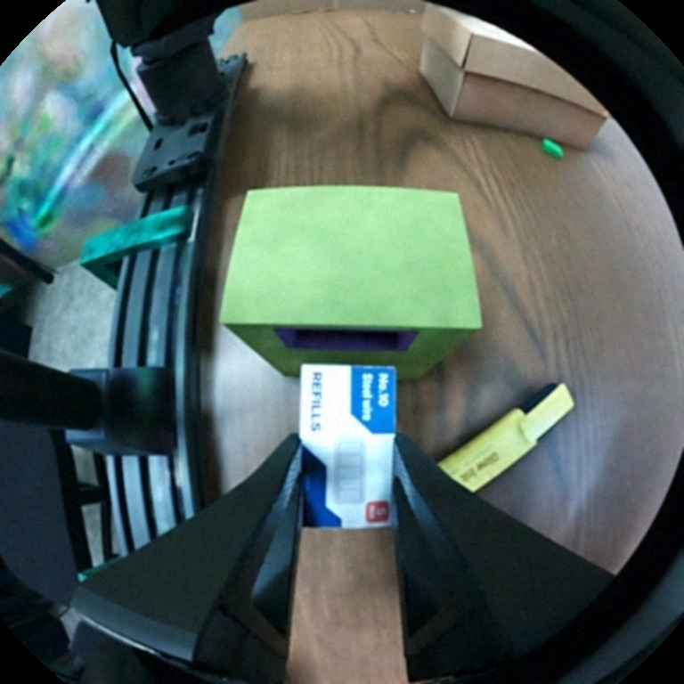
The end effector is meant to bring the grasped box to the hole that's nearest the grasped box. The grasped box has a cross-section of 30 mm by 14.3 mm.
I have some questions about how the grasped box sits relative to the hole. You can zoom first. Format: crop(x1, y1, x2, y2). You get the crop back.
crop(190, 290, 490, 590)
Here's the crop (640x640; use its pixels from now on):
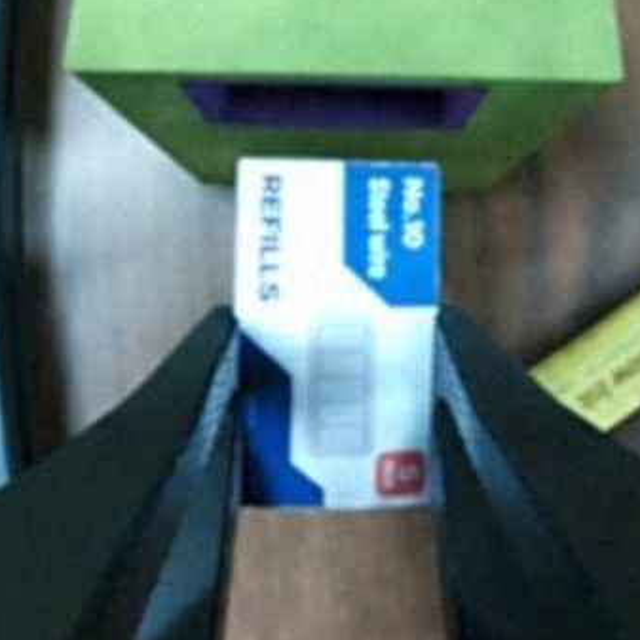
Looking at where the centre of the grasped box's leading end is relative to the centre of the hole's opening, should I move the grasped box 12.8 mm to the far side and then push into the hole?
Not yet. That move goes the wrong way. Tilt the grasped box's tail end 3 deg to the near side, pivoting on its leading end. Roll it 6 deg counterclockwise, as seen from its tail end. Move the grasped box 12.8 mm to the near side. Then push it straight in.
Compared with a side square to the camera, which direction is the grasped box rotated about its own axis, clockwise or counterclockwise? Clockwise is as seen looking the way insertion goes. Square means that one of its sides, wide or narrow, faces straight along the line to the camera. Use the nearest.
clockwise
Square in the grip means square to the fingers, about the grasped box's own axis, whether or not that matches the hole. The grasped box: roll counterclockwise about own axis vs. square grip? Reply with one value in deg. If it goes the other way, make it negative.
-4
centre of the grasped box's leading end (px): (336, 167)
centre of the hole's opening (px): (333, 107)
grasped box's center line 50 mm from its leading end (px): (331, 476)
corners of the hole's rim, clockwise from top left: (199, 83), (467, 88), (444, 126), (225, 122)
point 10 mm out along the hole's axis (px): (332, 176)
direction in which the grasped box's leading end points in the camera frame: [0.02, -0.97, 0.23]
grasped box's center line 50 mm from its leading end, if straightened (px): (327, 481)
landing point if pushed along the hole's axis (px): (337, 130)
